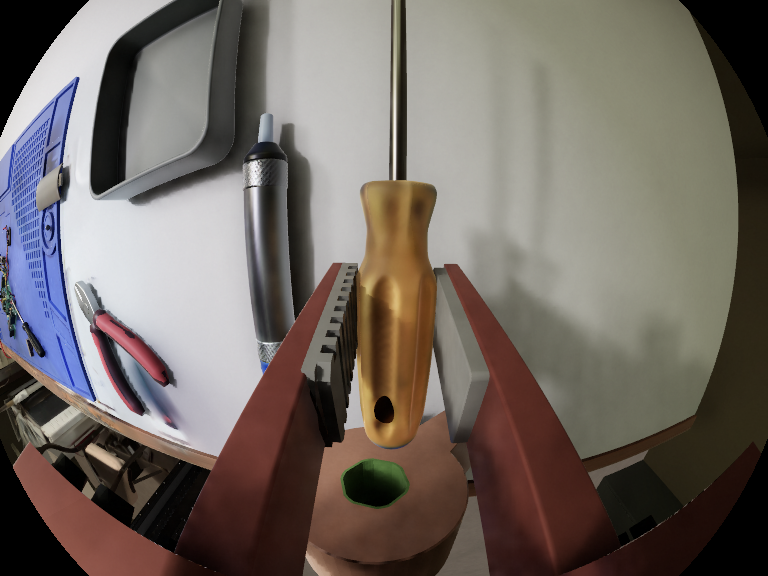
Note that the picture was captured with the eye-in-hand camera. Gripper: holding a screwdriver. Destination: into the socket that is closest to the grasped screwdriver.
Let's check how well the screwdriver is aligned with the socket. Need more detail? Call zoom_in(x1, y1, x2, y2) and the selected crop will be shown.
zoom_in(250, 170, 610, 530)
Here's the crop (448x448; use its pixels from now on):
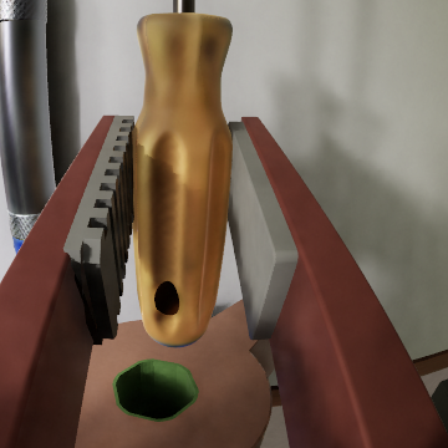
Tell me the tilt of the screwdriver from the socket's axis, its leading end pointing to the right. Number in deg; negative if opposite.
-1
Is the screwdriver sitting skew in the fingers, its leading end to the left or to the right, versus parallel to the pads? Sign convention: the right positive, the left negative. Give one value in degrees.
-1
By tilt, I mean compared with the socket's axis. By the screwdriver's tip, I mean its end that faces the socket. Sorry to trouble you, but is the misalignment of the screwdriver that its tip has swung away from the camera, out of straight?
Yes
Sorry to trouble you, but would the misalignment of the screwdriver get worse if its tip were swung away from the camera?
Yes
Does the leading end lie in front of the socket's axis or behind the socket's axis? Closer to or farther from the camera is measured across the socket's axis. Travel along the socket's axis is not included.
behind
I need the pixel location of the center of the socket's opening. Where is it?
[155, 388]
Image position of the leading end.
[175, 333]
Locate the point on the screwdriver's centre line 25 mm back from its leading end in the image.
[178, 257]
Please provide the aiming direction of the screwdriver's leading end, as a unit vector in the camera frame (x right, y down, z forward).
[-0.01, 0.97, 0.26]
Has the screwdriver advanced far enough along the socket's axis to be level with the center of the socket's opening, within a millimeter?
no
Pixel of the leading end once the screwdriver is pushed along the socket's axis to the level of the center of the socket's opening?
[174, 369]
